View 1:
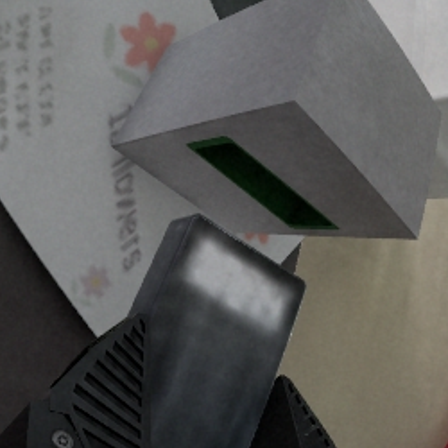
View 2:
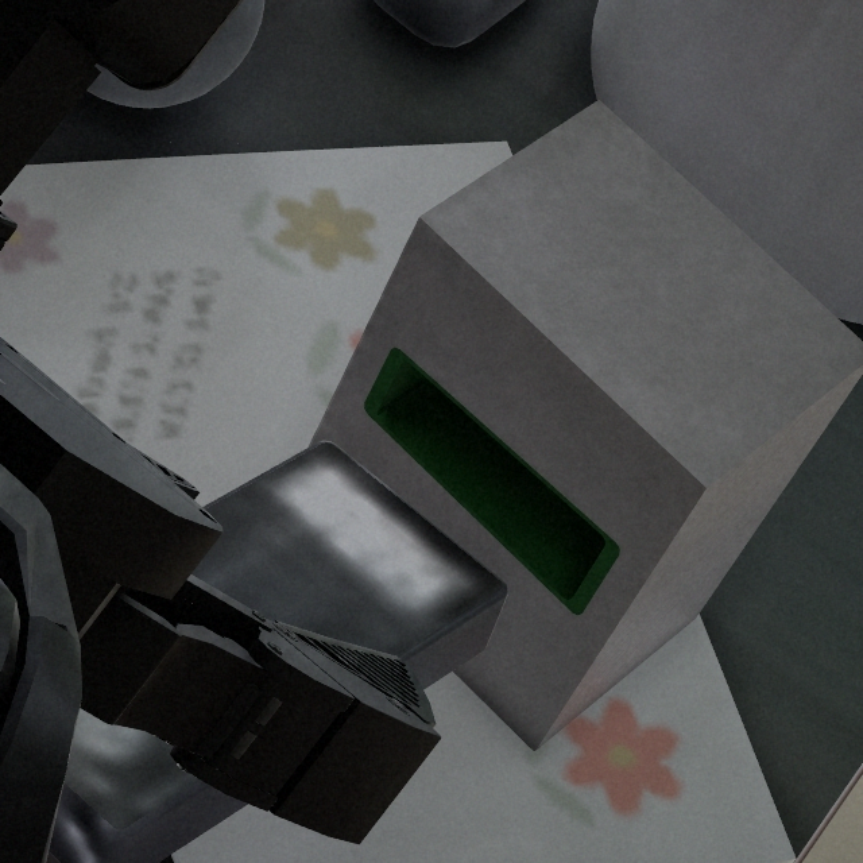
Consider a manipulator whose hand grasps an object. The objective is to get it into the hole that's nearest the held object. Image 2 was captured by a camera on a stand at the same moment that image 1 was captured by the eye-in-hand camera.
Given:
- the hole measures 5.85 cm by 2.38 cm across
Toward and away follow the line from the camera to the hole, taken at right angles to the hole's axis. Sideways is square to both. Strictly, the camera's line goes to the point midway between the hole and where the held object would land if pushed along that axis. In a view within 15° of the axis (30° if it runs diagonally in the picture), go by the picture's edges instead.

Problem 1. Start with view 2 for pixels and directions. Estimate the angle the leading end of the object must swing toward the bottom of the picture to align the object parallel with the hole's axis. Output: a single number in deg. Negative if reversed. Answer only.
-4

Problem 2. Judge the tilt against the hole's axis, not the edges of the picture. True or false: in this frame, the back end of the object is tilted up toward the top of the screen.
True

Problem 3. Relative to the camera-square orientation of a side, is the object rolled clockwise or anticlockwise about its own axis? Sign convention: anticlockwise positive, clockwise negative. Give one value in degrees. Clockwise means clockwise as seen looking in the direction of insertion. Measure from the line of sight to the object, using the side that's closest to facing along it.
27

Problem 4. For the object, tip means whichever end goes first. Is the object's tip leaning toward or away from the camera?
It's leaning away from the camera.

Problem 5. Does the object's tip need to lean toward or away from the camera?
It needs to lean toward the camera.

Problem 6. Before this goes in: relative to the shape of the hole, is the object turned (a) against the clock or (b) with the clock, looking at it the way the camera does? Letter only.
a

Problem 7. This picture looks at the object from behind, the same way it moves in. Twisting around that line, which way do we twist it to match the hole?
Clockwise.
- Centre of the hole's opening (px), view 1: (267, 189)
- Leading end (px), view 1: (243, 250)
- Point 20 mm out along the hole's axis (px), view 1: (248, 237)
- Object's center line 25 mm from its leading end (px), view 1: (217, 314)
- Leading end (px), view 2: (410, 536)
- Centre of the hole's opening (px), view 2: (488, 477)
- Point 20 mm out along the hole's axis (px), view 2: (427, 522)
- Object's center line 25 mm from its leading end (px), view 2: (327, 587)
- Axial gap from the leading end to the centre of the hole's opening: 25.3 mm
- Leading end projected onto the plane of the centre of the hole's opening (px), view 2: (488, 478)
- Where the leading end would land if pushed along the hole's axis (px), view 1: (267, 189)
